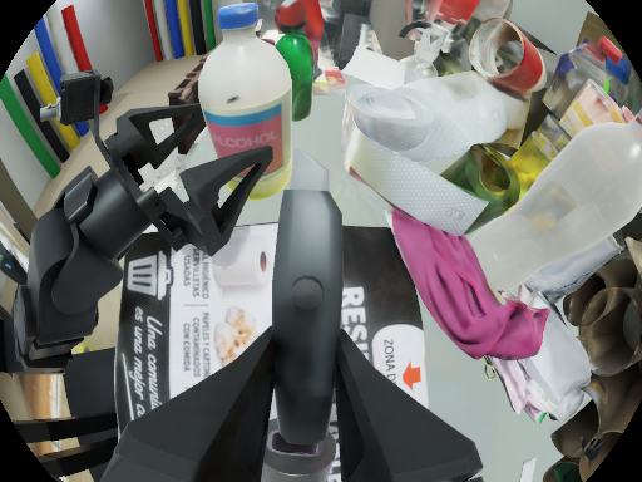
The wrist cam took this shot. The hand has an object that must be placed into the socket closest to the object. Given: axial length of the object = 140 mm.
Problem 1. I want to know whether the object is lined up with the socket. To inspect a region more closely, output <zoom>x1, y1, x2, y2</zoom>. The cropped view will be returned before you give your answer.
<zoom>200, 272, 410, 482</zoom>
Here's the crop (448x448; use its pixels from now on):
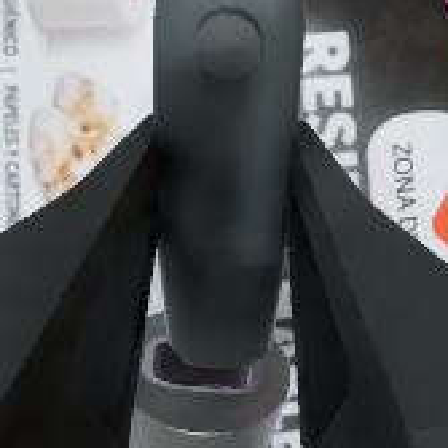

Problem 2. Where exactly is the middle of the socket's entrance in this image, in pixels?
[202, 364]

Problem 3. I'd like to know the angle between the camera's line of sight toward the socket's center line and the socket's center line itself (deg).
37°

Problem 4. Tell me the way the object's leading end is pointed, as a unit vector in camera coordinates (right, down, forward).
[-0.05, 0.99, 0.09]

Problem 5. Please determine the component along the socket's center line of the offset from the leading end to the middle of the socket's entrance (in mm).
8.5 mm

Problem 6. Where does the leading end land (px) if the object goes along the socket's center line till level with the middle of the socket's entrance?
[216, 372]

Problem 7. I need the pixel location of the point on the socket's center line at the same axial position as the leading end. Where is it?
[205, 346]

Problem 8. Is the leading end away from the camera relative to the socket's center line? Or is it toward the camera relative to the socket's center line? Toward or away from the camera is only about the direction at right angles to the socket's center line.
Toward

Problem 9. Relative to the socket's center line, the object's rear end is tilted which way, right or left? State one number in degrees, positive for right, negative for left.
-5

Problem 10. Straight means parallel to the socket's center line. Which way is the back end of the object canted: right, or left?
It's canted left.

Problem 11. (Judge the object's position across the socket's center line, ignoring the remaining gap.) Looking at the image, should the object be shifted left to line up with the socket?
Yes

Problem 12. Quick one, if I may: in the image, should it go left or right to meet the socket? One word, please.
left
